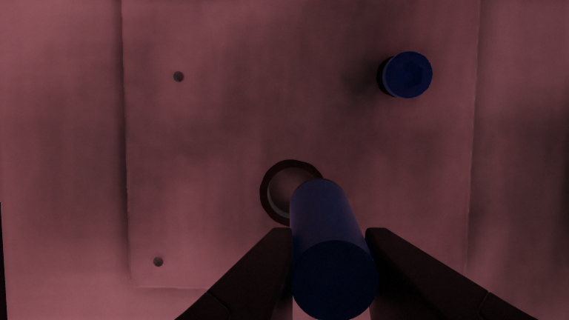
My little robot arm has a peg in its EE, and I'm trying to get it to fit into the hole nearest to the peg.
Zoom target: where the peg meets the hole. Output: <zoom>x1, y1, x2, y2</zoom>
<zoom>230, 150, 400, 320</zoom>
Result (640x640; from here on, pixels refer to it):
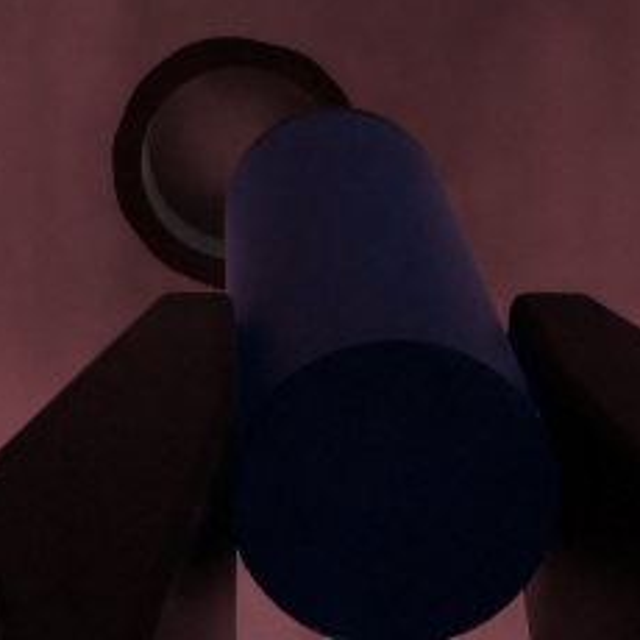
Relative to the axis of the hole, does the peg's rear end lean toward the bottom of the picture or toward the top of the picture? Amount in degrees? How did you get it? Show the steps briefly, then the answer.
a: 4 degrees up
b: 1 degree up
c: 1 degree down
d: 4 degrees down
Leading end at [334, 211]
30 mm back along its center line: [363, 356]
If it were straight, that would be at [342, 320]
The difference has a component of 35.8 px toward the bottom of the picture
At about 16.85 px/mm, that's 35.8 / 16.85 = 2.1 mm
Its rear end leans asin(2.1 / 30) = 4° that way, so its leading end points toward the top of the picture
Answer: d
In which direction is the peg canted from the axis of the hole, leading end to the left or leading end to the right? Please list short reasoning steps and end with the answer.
Leading end at [334, 211]
30 mm back along its center line: [363, 356]
If it were straight, that would be at [342, 320]
The difference has a component of 21.9 px to the right
At about 17.35 px/mm, that's 21.9 / 17.35 = 1.3 mm
Its rear end leans asin(1.3 / 30) = 2° that way, so its leading end points to the left
Answer: left
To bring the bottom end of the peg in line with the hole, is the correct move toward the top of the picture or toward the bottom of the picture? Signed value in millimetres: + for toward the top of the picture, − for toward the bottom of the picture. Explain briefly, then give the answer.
Leading end at [334, 211], hole at [240, 165]
Gap along the axis ≈ 24.1 mm
Pushed straight in, it lands at [330, 152]
Its miss has a component of 14.0 px toward the top of the picture
Scale that way ≈ 11.48 px/mm
Offset = 14.0 / 11.48 = 1.2 mm
Answer: -1.2
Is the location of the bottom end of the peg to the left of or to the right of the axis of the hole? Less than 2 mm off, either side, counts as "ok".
right
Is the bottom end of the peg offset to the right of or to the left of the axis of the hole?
right
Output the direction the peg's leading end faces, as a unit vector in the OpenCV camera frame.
[0.01, -0.19, 0.98]
